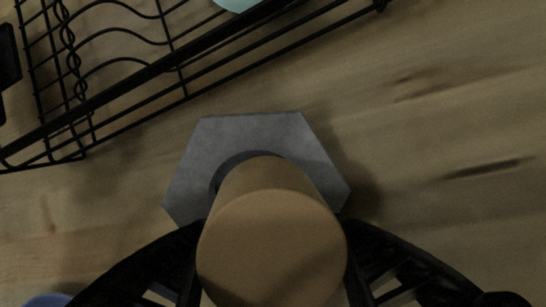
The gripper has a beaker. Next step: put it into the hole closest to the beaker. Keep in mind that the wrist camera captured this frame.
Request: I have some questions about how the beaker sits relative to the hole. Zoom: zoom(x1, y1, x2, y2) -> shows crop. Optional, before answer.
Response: zoom(100, 70, 310, 280)
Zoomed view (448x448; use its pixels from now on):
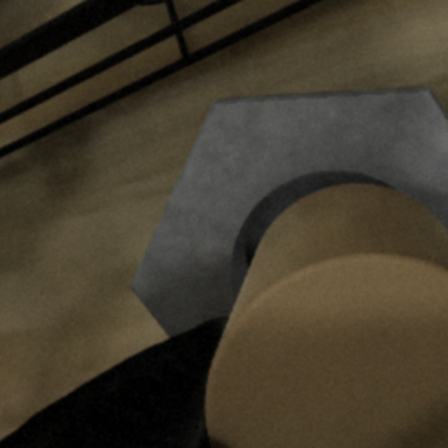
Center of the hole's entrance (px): [335, 272]
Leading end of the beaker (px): [356, 285]
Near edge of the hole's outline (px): [335, 170]
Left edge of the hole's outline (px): [230, 273]
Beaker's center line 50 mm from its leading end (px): [368, 388]
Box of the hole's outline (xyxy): [231, 171, 438, 368]
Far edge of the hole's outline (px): [335, 368]
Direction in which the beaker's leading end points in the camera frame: [-0.07, -0.20, 0.98]
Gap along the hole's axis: 11.9 mm
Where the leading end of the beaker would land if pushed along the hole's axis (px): [355, 270]
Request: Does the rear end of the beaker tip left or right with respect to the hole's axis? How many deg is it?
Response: Right, 1 degree
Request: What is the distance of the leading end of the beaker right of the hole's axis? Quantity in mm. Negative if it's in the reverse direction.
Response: 6.0
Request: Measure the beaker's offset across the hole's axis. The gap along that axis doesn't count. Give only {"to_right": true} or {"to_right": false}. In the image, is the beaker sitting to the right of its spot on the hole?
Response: {"to_right": true}
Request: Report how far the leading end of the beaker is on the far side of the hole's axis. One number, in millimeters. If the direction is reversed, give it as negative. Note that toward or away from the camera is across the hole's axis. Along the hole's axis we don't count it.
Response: -0.8
